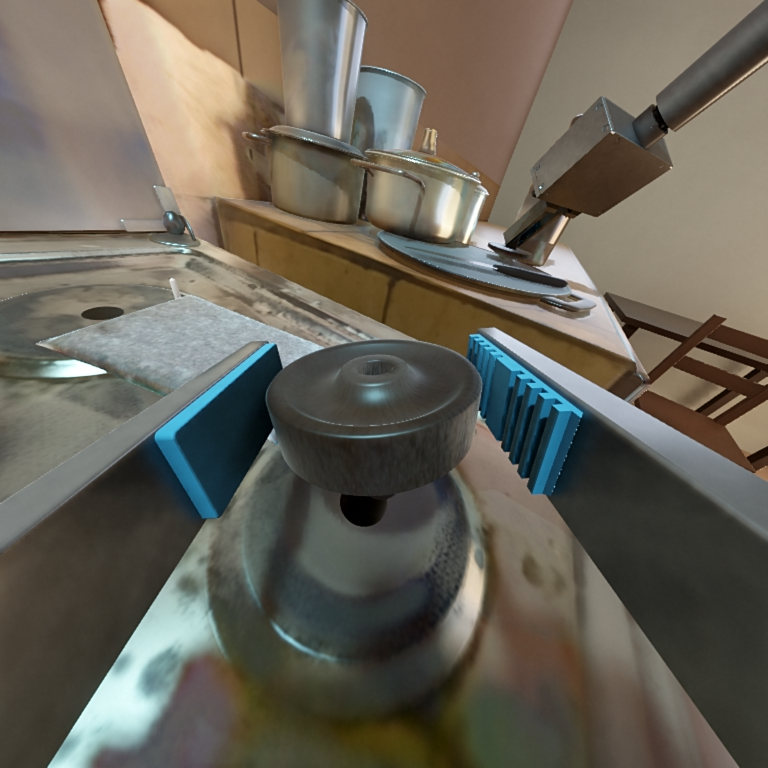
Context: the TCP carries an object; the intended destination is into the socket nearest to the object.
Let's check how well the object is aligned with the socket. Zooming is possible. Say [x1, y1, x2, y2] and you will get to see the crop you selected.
[240, 340, 480, 580]
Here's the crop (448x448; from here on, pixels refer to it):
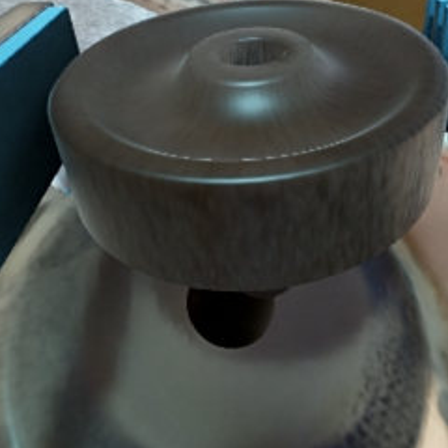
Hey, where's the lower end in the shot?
(265, 271)
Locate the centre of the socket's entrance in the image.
(231, 300)
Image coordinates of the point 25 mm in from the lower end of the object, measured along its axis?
(259, 184)
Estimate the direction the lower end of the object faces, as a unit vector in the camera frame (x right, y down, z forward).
[0.05, 0.88, 0.47]
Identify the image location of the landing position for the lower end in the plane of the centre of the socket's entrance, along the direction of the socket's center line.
(253, 301)
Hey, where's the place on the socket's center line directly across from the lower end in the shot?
(241, 270)
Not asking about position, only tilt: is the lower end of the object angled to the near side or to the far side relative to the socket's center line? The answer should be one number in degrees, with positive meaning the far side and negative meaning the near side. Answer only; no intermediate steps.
-6
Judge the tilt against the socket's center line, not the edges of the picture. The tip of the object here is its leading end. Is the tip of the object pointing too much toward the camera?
Yes
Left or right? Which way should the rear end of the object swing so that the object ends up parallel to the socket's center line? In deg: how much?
Right, 17°
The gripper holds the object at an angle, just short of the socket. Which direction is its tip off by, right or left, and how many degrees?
Right, 17 degrees
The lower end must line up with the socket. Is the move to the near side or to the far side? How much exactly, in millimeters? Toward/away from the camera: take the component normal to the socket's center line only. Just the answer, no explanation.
Near side, 1.9 mm
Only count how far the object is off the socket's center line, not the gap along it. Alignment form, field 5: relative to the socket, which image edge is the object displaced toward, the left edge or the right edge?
Right edge
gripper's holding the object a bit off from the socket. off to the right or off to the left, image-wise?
to the right
